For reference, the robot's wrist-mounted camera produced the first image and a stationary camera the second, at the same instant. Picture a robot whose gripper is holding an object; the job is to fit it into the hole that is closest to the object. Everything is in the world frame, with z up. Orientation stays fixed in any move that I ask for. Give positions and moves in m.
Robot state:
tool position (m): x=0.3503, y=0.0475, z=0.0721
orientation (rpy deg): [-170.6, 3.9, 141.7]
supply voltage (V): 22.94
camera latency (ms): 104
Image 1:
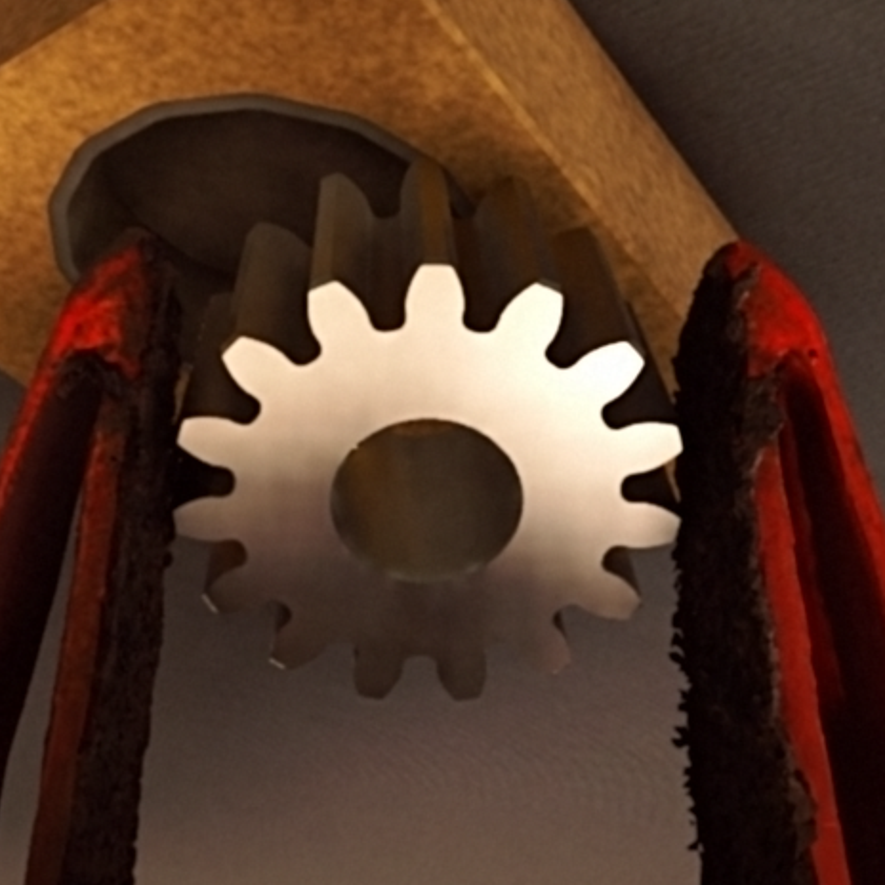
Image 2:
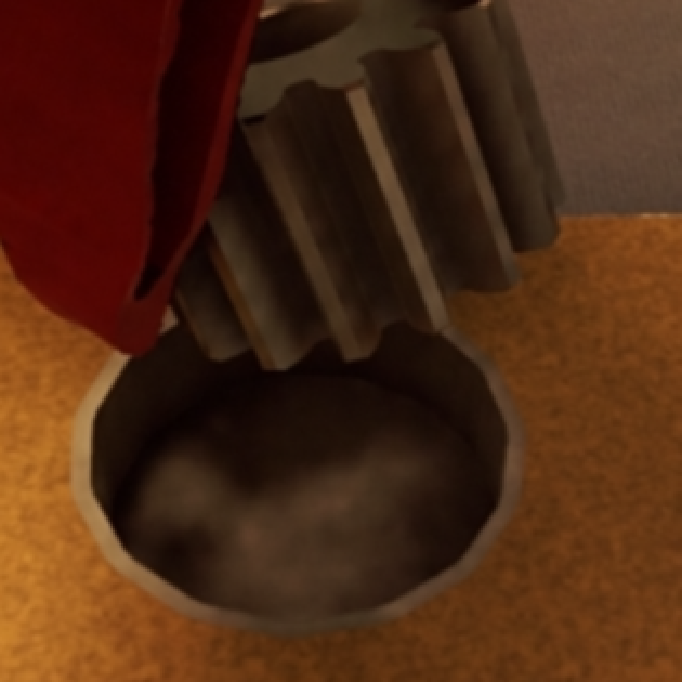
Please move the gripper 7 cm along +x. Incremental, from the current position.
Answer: x=0.0700, y=0.0000, z=0.0000
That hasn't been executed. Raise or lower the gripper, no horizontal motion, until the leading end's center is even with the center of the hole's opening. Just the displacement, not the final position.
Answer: x=0.0000, y=0.0000, z=-0.0132
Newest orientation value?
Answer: [-170.6, 3.9, 141.7]
